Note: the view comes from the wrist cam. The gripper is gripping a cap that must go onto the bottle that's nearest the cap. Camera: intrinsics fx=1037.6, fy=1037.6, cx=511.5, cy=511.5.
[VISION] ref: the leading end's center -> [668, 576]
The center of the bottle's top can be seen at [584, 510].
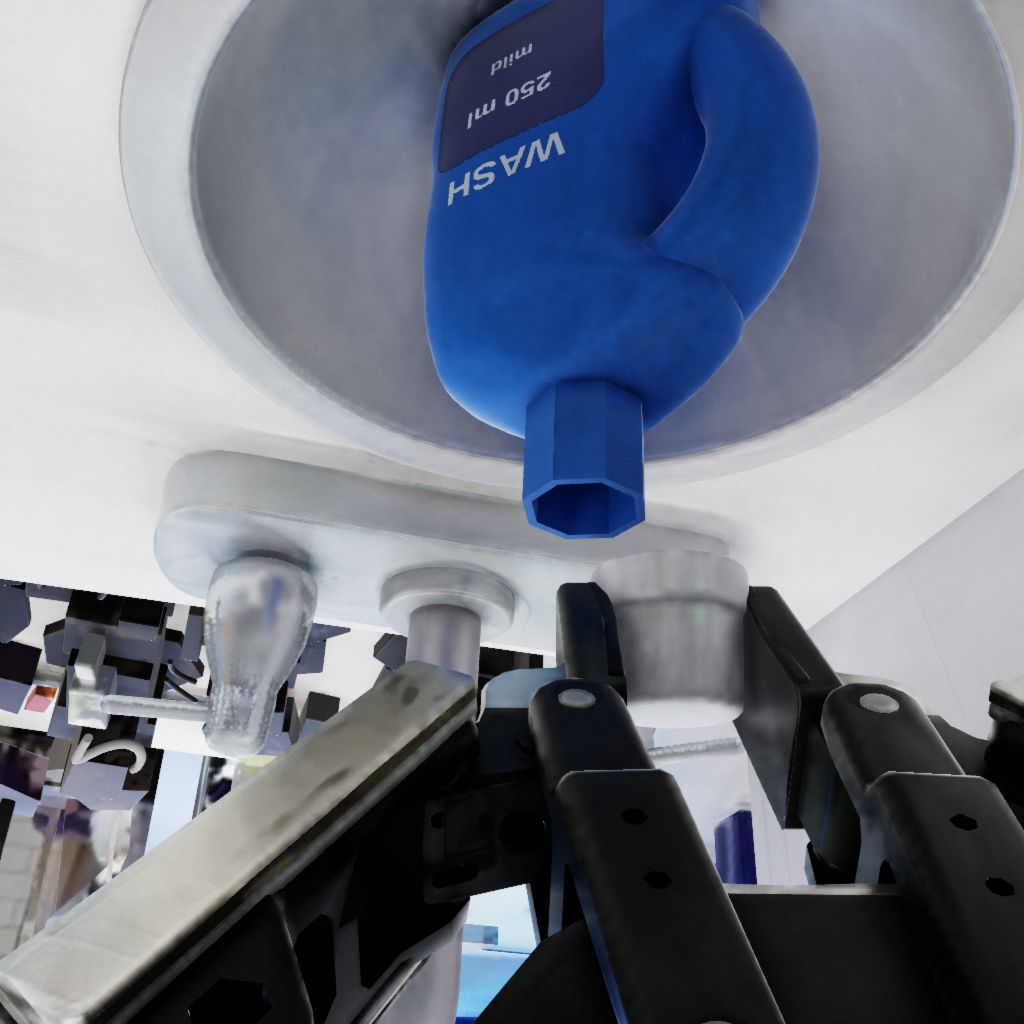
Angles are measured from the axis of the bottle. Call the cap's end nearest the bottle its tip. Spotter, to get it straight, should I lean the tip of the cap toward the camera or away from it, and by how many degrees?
Away from the camera, 7°
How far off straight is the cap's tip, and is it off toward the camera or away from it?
7°, toward the camera
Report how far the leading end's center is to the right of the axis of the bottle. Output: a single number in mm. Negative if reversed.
13
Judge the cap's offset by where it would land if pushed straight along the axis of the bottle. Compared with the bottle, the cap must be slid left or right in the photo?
Left
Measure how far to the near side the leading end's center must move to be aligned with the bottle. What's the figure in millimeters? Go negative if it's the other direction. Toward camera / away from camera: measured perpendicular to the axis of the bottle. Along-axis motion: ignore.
12
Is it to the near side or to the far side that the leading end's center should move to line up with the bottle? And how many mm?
12 mm to the near side
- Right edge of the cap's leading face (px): [747, 575]
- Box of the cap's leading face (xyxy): [590, 548, 747, 600]
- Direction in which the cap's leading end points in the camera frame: [0.03, -0.92, 0.39]
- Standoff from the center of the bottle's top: 6 mm
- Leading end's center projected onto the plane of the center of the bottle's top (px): [667, 544]
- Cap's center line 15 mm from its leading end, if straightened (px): [672, 661]
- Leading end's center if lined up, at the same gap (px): [584, 543]
